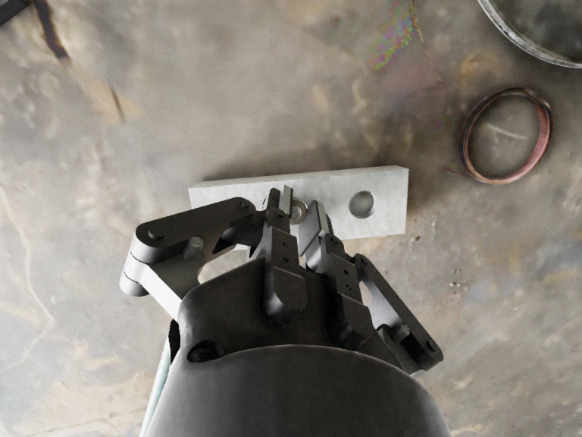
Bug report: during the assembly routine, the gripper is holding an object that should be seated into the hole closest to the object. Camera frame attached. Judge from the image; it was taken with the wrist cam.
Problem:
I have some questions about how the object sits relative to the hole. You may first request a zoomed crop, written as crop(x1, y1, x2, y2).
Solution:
crop(240, 160, 340, 260)
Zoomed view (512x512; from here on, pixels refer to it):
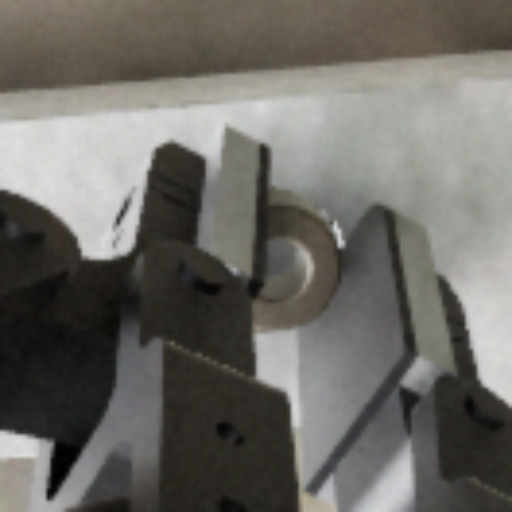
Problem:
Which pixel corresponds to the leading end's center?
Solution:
[267, 247]
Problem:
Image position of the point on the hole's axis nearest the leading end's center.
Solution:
[272, 268]
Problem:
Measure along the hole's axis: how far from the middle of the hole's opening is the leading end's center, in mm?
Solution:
2.9 mm
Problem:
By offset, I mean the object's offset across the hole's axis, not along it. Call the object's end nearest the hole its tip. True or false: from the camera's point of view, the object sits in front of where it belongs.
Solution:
True
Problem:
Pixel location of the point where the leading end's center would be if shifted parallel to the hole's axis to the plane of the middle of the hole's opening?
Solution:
[265, 242]
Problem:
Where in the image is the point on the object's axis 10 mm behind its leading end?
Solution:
[277, 268]
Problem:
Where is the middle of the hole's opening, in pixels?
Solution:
[270, 262]
